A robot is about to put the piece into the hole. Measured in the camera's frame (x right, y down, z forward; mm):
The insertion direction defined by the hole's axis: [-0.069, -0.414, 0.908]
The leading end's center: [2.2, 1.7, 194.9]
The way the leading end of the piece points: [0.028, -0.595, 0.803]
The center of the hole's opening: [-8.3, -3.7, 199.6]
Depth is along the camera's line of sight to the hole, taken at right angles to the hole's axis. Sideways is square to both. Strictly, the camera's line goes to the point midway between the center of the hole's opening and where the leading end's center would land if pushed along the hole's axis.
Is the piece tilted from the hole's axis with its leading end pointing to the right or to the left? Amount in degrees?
7° right
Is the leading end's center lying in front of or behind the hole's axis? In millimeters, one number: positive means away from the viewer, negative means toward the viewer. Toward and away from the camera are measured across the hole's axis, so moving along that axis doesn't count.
4
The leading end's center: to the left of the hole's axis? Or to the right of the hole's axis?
right
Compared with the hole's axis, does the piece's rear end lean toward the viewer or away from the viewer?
away
